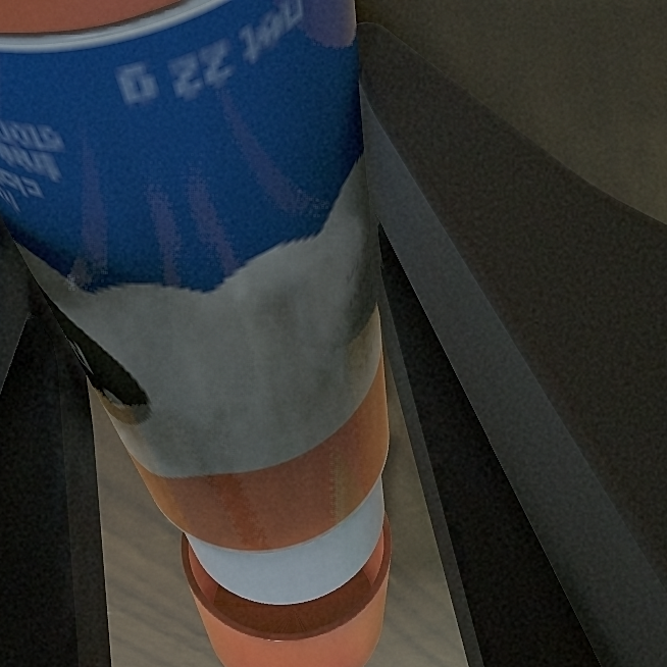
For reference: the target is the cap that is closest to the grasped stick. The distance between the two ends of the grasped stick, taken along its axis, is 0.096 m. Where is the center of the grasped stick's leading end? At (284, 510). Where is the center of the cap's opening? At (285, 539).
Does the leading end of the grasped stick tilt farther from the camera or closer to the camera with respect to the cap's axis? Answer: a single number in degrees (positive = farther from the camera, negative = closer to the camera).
1
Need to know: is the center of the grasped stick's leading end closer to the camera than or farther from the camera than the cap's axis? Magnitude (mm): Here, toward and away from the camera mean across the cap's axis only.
farther, 0.2 mm
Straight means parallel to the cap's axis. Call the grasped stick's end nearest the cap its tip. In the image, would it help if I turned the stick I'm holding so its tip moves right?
No
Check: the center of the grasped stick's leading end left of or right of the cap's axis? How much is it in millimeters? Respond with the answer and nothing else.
right, 0.4 mm
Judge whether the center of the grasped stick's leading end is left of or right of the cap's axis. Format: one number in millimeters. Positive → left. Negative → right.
-0.4
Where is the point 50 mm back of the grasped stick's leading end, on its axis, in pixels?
(203, 235)
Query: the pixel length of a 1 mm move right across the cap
7.7
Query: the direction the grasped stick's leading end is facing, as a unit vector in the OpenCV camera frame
[0.15, 0.54, 0.83]
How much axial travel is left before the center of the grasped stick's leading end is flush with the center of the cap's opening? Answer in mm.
7.5 mm
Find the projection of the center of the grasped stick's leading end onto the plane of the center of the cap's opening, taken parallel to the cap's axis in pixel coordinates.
(288, 537)
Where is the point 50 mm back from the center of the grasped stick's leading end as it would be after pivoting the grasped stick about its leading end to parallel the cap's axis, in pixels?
(251, 221)
